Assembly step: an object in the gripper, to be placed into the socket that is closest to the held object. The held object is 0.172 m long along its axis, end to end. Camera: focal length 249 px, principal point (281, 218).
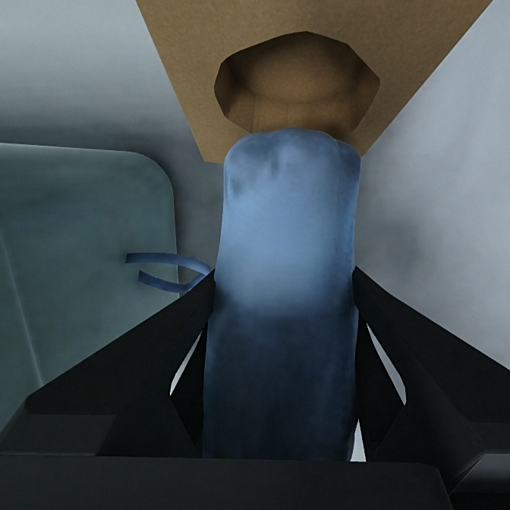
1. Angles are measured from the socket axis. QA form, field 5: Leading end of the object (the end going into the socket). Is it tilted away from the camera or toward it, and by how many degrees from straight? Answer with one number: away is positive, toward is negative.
-10°
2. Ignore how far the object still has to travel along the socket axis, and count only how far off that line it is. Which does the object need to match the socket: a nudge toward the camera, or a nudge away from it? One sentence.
It needs a nudge toward the camera.
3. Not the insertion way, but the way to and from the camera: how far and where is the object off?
17 mm too far from the camera
